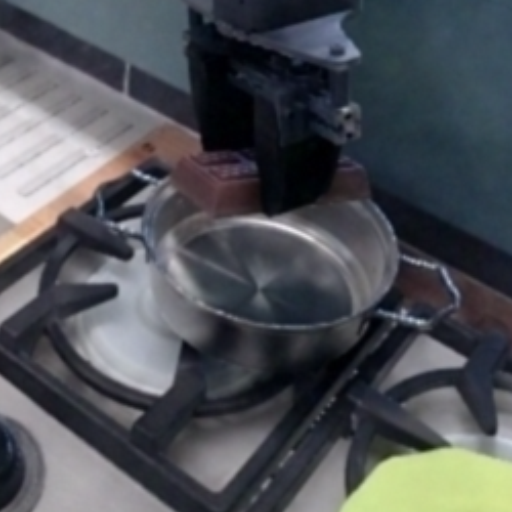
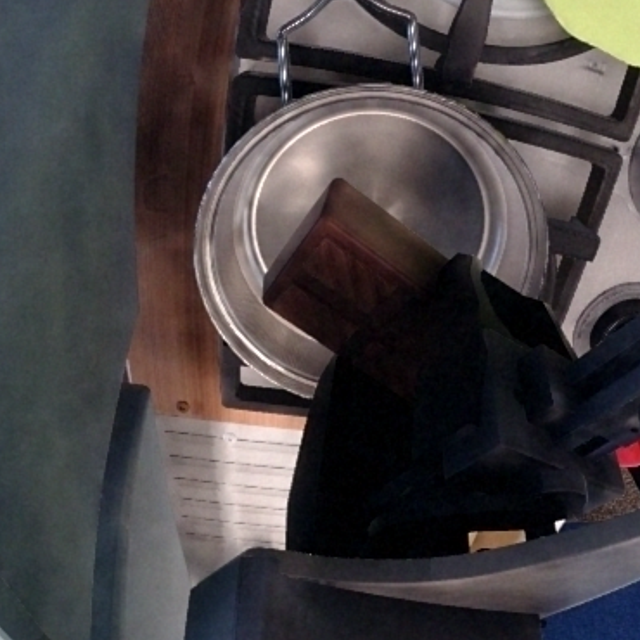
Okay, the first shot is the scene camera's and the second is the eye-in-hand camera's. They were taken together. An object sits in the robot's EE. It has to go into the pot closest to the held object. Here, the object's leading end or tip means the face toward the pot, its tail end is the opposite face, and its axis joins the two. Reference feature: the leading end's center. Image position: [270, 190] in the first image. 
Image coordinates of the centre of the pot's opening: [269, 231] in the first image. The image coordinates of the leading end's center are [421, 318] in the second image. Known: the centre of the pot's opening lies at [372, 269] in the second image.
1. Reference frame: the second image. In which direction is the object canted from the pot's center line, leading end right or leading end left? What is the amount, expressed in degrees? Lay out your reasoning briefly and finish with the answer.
Leading end at [421, 318]
10 mm back along its center line: [414, 347]
If it were straight, that would be at [426, 343]
The difference has a component of 12.9 px left
At about 4.77 px/mm, that's 12.9 / 4.77 = 2.7 mm
Its tail end leans asin(2.7 / 10) = 16° that way, so its leading end points right
Answer: 16° right
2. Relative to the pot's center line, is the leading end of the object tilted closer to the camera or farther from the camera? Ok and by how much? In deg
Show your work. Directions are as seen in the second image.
Leading end at [421, 318]
10 mm back along its center line: [414, 347]
If it were straight, that would be at [426, 343]
The difference has a component of 3.3 px farther from the camera
At about 3.91 px/mm, that's 3.3 / 3.91 = 0.8 mm
Its tail end leans asin(0.8 / 10) = 5° that way, so its leading end points closer to the camera
Answer: 5° closer
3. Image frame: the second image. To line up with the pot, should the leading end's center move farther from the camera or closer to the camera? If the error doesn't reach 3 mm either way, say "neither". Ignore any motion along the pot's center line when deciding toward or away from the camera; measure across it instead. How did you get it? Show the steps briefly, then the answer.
The second image: leading end at [421, 318], pot at [372, 269]
The first image: leading end at [270, 190], pot at [269, 231]
Let g be the gap along the axis, d the offset away from the second image's camera, and s the offset to the right in the second image
s ≈ 10.2 mm
In the second image it looks 11.9 mm out along the axis: 0.43 g + 0.9 d - 0.08 s = 11.9
In the first image it looks 14.1 mm out along the axis: 0.76 g + 0.08 d - 0.64 s = 14.1
Solving: g = 27.0 mm, d = 1.2 mm
Answer: neither
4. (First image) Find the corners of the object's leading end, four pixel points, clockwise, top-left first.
[165, 181], [318, 165], [373, 199], [212, 220]
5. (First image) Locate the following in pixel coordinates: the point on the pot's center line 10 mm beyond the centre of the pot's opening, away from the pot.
[273, 210]
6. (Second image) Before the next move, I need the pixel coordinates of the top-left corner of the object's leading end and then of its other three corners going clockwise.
[338, 172], [577, 361], [482, 425], [262, 277]
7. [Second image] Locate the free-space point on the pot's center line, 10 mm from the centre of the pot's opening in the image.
[373, 286]
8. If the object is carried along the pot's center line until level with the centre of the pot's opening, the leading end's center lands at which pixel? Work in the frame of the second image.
[409, 267]
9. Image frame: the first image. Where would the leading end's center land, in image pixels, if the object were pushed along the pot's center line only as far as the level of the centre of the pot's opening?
[259, 247]
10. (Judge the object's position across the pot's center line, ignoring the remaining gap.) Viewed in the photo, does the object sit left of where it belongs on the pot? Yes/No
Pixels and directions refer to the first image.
Yes
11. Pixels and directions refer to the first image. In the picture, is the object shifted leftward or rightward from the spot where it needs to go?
It's shifted leftward.
